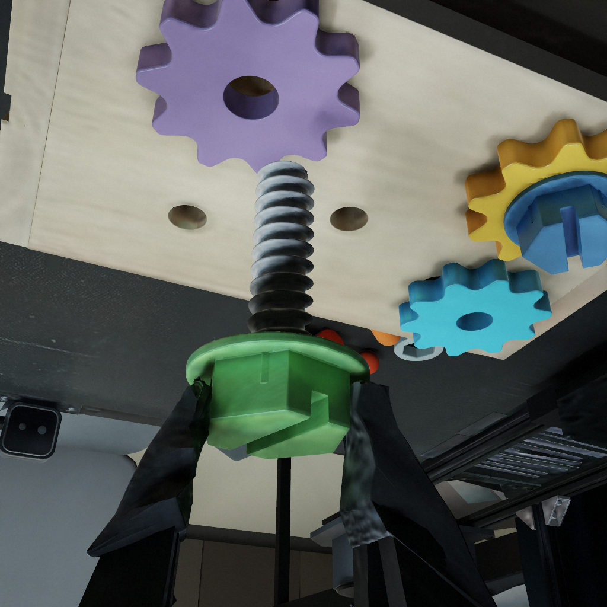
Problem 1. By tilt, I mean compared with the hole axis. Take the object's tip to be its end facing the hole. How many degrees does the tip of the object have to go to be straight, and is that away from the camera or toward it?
3°, away from the camera
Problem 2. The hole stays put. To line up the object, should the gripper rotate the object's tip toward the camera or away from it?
Rotate the tip 3° away from the camera.
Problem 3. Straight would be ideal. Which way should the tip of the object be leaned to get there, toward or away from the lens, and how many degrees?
Away from the lens, 3°
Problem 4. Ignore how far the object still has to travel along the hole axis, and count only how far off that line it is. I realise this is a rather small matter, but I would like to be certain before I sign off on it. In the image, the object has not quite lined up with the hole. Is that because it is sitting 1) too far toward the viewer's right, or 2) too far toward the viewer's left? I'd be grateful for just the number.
1
